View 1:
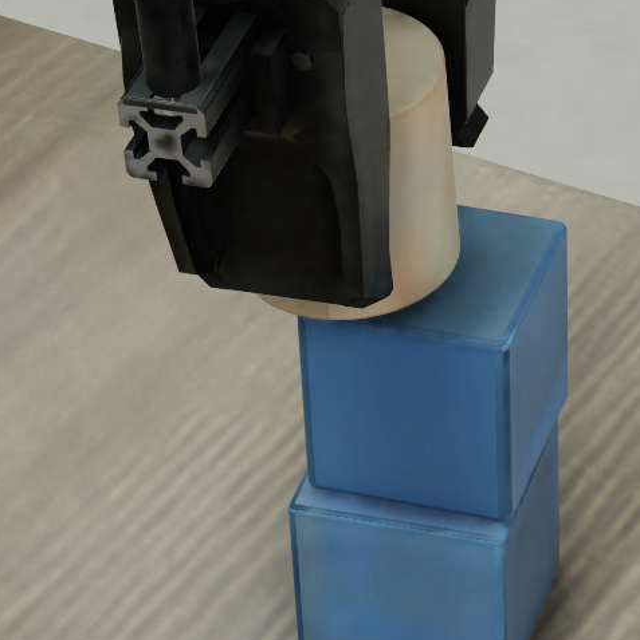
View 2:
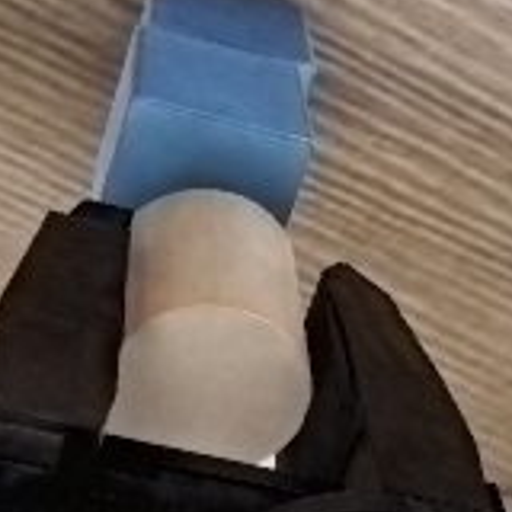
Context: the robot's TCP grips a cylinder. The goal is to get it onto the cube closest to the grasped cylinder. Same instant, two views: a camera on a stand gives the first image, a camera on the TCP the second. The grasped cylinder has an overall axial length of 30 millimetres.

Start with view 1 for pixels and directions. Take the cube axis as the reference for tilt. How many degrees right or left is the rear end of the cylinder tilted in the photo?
2.4° left.
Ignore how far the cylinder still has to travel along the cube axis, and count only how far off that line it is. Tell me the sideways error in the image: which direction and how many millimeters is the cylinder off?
Left, 10.9 mm
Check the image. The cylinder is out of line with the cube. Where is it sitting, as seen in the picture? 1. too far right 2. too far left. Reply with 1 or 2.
2
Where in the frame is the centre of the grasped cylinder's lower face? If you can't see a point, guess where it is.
(349, 255)
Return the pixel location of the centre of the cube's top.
(434, 264)
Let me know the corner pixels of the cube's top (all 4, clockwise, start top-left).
(366, 185), (571, 219), (506, 348), (292, 311)
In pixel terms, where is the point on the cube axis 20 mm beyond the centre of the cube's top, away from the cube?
(429, 136)
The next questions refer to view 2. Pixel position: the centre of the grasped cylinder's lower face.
(201, 266)
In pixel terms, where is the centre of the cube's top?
(198, 199)
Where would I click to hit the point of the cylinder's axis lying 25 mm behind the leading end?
(205, 371)
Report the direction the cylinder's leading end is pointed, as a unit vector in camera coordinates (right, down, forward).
[0.00, -0.42, 0.91]
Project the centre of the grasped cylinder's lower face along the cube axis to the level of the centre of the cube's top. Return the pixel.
(201, 260)
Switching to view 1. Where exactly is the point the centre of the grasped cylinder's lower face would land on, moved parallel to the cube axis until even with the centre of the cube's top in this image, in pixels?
(350, 266)
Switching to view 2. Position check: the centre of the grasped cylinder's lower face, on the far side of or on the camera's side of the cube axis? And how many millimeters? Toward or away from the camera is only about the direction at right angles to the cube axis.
far side, 10.9 mm
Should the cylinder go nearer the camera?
Yes
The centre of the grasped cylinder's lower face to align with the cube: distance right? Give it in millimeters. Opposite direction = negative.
-0.2
